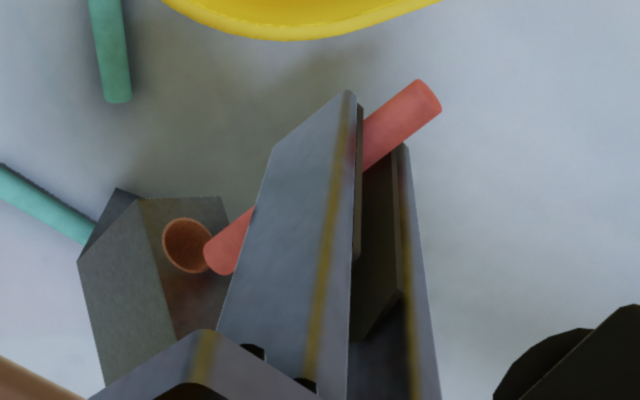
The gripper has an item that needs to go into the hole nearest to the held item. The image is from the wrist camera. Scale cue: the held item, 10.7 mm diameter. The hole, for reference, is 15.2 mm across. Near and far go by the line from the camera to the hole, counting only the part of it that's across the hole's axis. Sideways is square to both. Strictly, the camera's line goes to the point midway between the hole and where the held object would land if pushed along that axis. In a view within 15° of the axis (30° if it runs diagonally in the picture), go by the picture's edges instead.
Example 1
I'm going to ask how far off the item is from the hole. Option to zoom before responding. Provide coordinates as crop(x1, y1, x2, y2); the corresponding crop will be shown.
crop(110, 220, 260, 370)
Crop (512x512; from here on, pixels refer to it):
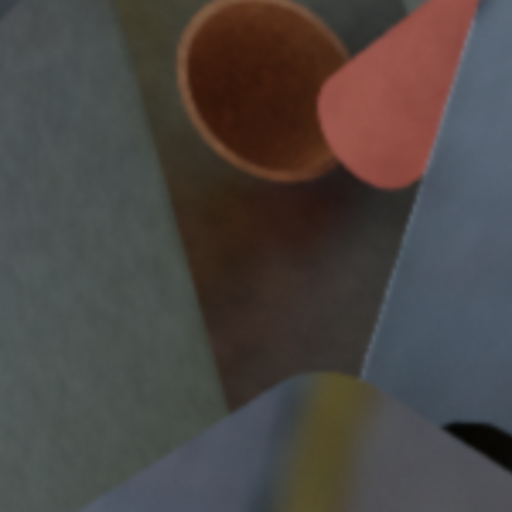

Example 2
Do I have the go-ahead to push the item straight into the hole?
Not yet. Swing the item's tail end 14 degrees nearer to the camera, pivoting on its leading end. Move the item 8 mm toward the top of the picture. Then push it straight in.
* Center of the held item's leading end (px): (368, 132)
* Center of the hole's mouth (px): (272, 84)
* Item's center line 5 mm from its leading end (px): (408, 101)
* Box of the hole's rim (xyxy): [187, 1, 353, 171]

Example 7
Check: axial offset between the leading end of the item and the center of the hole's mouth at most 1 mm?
No
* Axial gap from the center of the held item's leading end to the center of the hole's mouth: 6 mm
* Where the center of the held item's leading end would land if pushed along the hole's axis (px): (332, 158)
